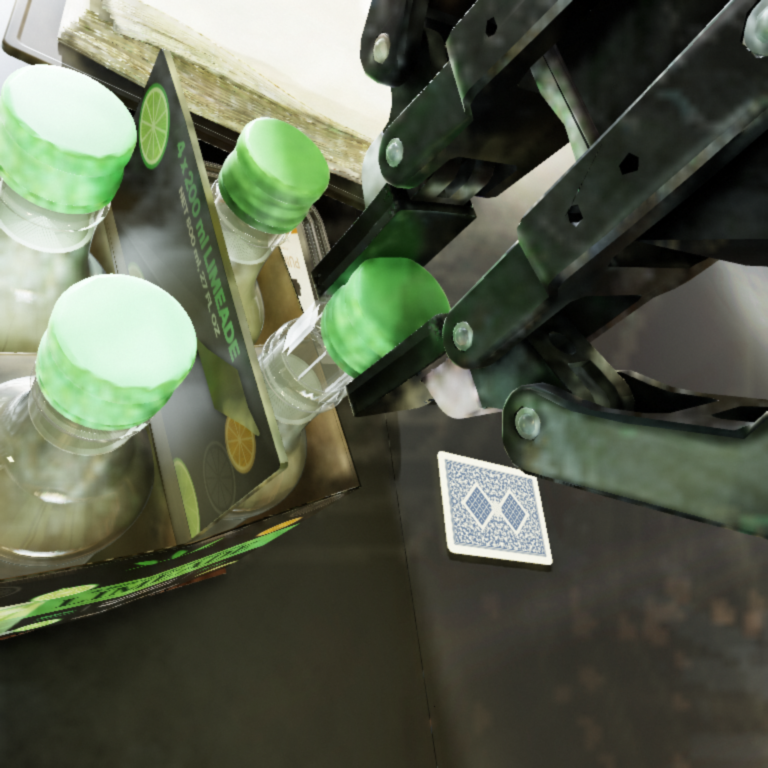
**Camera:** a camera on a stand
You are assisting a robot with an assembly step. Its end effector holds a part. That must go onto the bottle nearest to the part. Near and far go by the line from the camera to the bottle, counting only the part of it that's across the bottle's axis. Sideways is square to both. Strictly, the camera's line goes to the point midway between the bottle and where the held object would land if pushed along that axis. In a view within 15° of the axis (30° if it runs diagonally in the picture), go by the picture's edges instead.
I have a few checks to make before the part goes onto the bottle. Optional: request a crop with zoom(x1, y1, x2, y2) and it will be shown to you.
zoom(270, 270, 440, 440)
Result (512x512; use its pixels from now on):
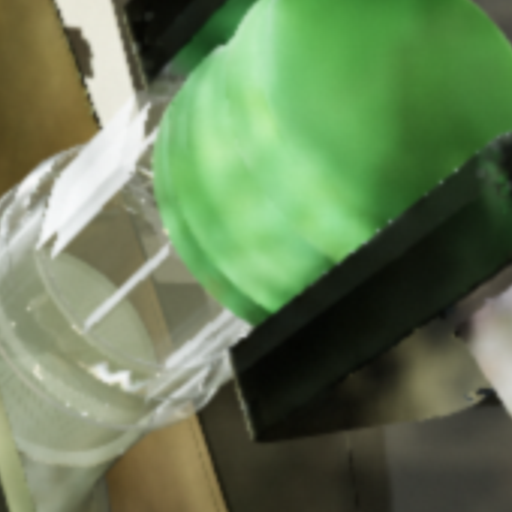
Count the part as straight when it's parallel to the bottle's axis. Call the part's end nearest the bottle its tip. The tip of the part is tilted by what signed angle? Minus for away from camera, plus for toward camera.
-6°
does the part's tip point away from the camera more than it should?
yes
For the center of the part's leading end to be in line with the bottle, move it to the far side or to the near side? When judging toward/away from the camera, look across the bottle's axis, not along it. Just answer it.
near side
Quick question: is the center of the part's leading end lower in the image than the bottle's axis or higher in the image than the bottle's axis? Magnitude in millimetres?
lower, 4.7 mm
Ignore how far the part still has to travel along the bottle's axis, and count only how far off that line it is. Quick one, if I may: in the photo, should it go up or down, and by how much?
Up, 4.7 mm
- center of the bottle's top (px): [229, 182]
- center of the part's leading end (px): [294, 203]
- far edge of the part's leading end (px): [377, 124]
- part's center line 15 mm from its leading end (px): [394, 112]
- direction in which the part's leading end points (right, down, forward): [-0.51, 0.38, 0.77]
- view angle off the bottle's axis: 46°
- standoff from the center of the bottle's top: 2.8 mm
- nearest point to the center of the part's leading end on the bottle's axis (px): [247, 164]
